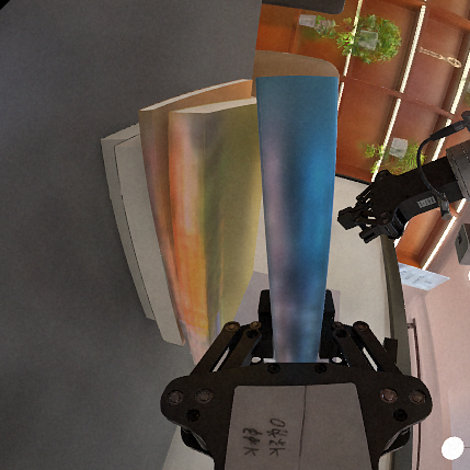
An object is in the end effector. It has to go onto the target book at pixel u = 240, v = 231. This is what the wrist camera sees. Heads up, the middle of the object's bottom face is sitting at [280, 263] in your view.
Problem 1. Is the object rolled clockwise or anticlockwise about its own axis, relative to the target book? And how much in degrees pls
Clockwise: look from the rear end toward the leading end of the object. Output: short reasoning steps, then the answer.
Across its leading end, its midline runs from [273, 86] to [284, 356]
Matched to the target book, that would run from [273, 86] to [284, 355]
So it's rolled about 1° clockwise
=> Clockwise, 1 degree

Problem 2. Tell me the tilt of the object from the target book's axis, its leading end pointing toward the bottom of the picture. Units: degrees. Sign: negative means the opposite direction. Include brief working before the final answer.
Leading end at [280, 263]
20 mm back along its center line: [309, 262]
If it were straight, that would be at [308, 269]
The difference has a component of 6.6 px toward the top of the picture
At about 1.43 px/mm, that's 6.6 / 1.43 = 4.6 mm
Its rear end leans asin(4.6 / 20) = 13° that way, so its leading end points toward the bottom of the picture
=> 13

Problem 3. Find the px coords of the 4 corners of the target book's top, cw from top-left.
[207, 112], [275, 100], [253, 272], [213, 370]

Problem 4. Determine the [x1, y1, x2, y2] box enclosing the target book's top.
[207, 100, 275, 370]

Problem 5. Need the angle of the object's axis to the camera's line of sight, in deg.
87 degrees

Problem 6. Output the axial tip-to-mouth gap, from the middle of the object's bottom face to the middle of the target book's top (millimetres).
40.8 mm

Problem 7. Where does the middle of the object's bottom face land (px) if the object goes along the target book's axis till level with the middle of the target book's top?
[225, 250]
